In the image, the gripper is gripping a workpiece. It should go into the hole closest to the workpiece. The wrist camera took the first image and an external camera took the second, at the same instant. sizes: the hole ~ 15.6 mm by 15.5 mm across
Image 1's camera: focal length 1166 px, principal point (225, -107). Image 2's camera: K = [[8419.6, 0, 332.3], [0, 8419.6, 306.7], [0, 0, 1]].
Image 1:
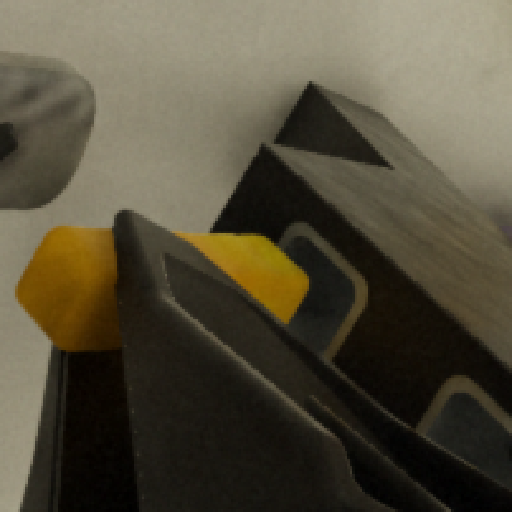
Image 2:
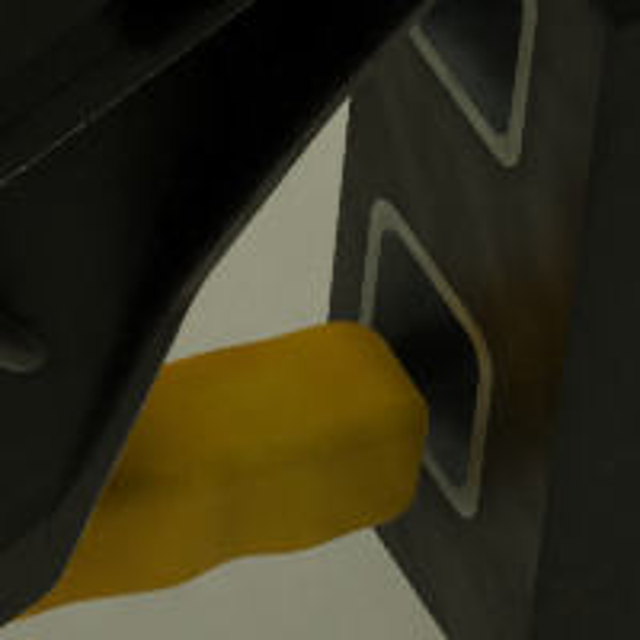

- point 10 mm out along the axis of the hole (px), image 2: (300, 396)
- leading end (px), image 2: (400, 414)
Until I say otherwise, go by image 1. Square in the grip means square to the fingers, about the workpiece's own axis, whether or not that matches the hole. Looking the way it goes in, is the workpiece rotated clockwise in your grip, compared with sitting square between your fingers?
No
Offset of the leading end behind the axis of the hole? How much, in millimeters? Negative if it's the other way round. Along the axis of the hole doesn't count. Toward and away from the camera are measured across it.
4.0
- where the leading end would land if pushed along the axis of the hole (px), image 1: (284, 287)
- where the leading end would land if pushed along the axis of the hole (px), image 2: (425, 406)
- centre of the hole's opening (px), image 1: (304, 299)
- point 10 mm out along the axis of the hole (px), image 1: (266, 297)
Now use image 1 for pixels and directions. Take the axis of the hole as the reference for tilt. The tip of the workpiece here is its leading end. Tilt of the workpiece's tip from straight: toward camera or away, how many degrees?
Away, 4°
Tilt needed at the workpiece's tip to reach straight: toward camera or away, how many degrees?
Toward, 4°
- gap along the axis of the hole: 2.1 mm
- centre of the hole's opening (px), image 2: (423, 357)
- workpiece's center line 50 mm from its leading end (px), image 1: (65, 290)
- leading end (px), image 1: (277, 286)
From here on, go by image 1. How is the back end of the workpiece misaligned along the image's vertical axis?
Tilted down
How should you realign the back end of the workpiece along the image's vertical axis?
Tilt it up
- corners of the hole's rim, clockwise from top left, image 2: (383, 211), (482, 353), (464, 503), (367, 361)
